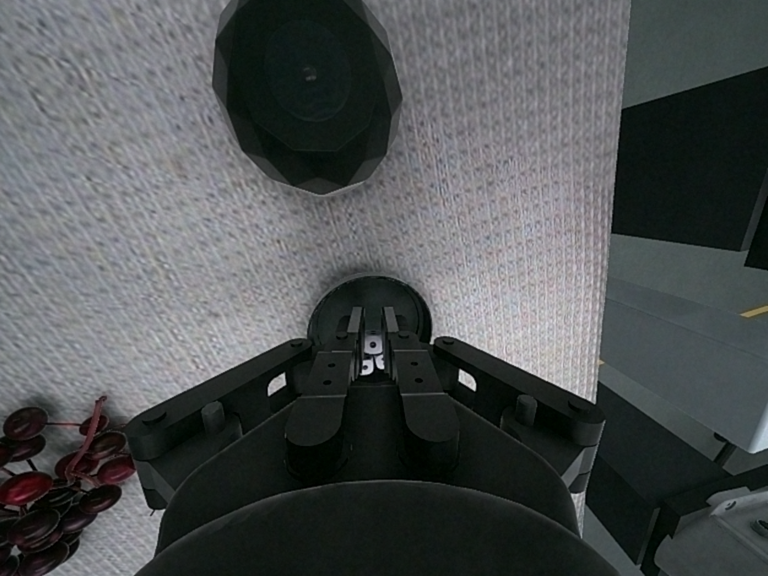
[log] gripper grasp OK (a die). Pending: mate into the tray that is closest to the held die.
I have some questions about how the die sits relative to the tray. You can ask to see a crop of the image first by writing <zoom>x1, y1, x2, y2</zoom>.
<zoom>230, 210, 490, 470</zoom>
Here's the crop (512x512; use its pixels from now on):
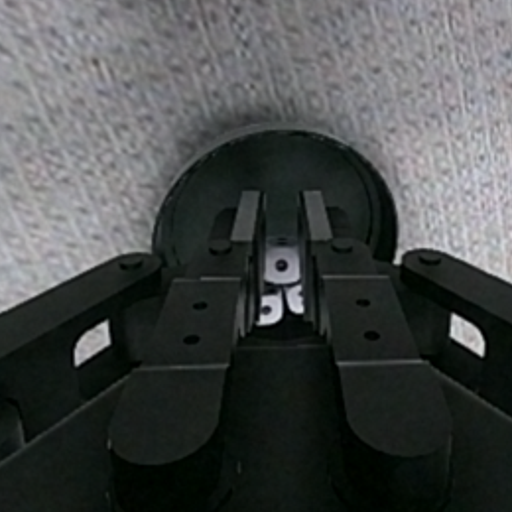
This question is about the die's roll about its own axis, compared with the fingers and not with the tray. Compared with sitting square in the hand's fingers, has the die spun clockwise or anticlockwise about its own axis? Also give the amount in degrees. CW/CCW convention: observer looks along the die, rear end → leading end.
Clockwise, 2°
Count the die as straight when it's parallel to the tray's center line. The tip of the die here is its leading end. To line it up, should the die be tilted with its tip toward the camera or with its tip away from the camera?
Tilt it 12° with its tip toward the camera.
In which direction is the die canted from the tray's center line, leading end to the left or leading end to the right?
Right
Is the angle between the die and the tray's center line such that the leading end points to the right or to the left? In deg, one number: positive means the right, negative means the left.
6
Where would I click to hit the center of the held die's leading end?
x=281, y=252
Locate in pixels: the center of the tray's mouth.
x=280, y=249
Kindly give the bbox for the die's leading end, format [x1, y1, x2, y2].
[263, 235, 300, 269]
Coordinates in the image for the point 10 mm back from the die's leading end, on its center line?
x=281, y=263
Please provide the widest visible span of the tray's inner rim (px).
243 px
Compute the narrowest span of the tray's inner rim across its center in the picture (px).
211 px
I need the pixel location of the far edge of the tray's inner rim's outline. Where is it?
x=306, y=343
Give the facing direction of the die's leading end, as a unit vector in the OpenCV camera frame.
[-0.03, -0.15, 0.99]
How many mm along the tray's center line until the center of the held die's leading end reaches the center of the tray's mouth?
1.4 mm
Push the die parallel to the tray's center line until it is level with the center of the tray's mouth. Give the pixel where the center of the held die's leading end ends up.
x=281, y=250
